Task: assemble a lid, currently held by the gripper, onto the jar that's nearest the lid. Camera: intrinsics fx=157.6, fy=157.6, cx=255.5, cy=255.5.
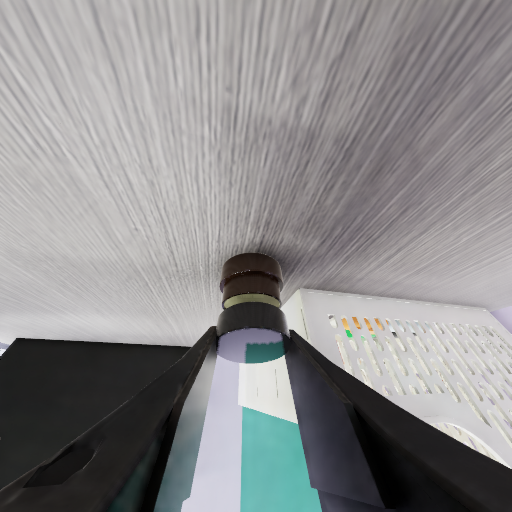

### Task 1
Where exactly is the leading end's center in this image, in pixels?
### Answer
[252, 323]

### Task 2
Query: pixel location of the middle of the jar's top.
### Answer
[251, 306]

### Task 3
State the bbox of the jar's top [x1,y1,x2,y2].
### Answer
[221, 292, 281, 317]

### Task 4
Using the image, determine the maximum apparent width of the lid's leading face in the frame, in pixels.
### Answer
69 px

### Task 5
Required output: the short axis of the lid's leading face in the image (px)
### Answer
38 px

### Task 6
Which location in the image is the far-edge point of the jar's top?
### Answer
[252, 317]

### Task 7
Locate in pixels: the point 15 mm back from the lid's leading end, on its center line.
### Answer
[252, 347]

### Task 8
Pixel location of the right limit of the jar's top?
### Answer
[281, 306]

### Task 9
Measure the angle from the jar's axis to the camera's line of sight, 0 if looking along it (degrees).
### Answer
67°

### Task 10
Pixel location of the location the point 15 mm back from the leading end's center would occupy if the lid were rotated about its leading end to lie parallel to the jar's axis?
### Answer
[252, 349]

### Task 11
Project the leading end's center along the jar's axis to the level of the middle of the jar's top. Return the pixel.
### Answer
[252, 309]

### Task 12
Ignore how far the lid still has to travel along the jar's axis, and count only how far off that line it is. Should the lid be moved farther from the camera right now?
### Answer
No

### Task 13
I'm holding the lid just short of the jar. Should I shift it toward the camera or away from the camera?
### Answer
I should shift it toward the camera.

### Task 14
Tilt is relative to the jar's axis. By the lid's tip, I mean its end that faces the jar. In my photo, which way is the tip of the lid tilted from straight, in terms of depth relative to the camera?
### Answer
Away from the camera

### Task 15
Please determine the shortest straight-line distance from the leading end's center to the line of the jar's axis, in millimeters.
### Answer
5.4 mm
